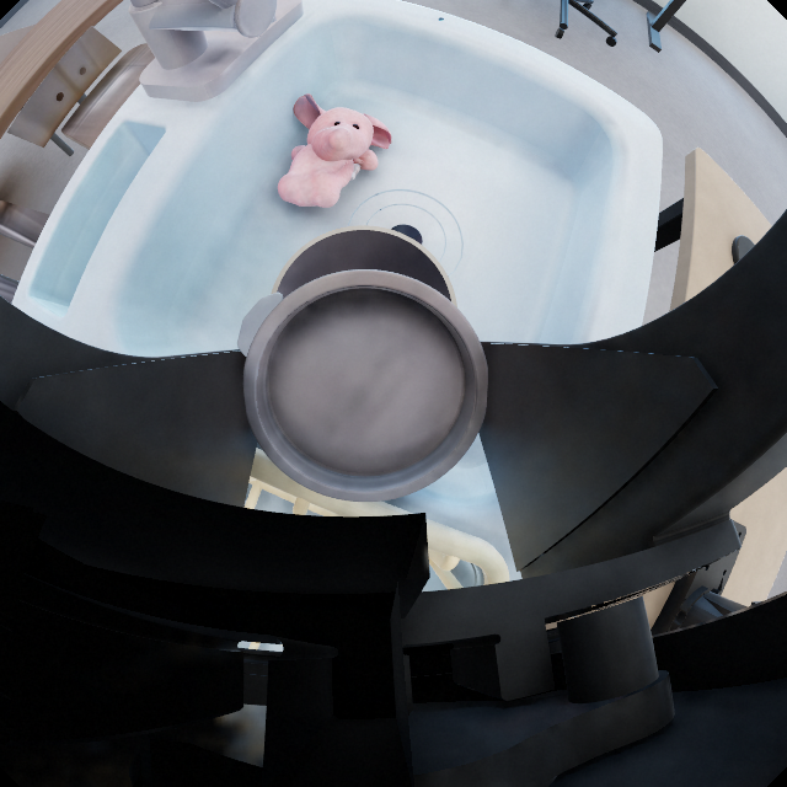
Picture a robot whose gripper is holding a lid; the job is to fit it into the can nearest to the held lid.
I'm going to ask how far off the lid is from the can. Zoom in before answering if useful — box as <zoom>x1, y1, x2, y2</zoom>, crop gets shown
<zoom>190, 230, 680, 720</zoom>
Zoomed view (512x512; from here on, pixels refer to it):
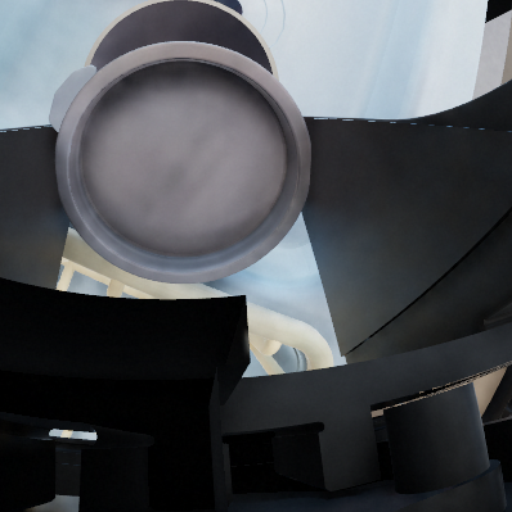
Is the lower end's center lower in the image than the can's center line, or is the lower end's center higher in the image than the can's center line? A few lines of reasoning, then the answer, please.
Lower end at (183, 166), can at (180, 85)
Gap along the axis ≈ 12.1 mm
Pushed straight in, it lands at (182, 167)
Its miss has a component of 82.4 px toward the bottom of the picture
Scale that way ≈ 3.27 px/mm
Offset = 82.4 / 3.27 = 25.2 mm
Answer: lower
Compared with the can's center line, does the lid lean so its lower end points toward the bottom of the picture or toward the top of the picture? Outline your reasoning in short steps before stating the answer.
Lower end at (183, 166)
10 mm back along its center line: (183, 179)
If it were straight, that would be at (183, 164)
The difference has a component of 15.2 px toward the bottom of the picture
At about 4.1 px/mm, that's 15.2 / 4.1 = 3.7 mm
Its upper end leans asin(3.7 / 10) = 22° that way, so its lower end points toward the top of the picture
Answer: up
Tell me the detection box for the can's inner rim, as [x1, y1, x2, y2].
[87, 0, 273, 180]
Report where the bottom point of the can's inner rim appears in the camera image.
(179, 181)
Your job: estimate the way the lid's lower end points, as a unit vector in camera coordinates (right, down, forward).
[-0.08, -0.34, 0.94]
